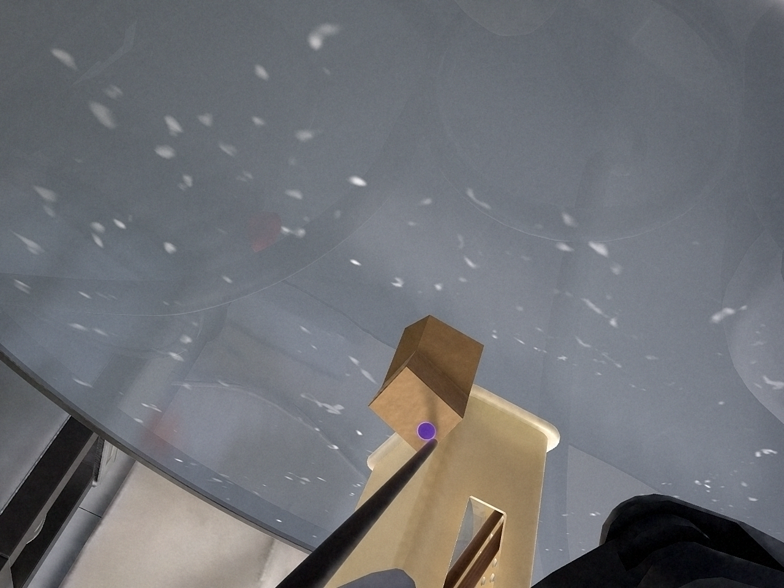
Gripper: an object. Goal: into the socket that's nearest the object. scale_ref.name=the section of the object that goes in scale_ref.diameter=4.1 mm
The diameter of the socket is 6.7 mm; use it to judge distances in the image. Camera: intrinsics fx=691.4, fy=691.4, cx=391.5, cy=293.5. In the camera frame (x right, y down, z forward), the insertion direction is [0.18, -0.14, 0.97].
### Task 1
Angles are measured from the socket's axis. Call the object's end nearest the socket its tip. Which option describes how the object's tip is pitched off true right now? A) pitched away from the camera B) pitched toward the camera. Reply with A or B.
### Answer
A
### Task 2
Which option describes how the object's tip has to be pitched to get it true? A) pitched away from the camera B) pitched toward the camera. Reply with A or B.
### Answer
B
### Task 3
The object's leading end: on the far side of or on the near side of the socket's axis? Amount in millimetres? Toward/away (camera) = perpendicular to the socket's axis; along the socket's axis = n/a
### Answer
Far side, 2 mm
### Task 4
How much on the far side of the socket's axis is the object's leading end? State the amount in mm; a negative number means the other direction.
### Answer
+2
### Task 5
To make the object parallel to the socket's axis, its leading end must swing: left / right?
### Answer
Left
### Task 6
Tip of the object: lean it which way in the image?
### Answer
Left
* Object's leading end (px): (433, 442)
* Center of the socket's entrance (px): (426, 431)
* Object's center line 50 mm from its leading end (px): (399, 479)
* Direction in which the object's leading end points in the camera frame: [0.28, -0.03, 0.96]
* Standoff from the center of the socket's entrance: 3 mm
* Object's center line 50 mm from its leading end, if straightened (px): (414, 497)
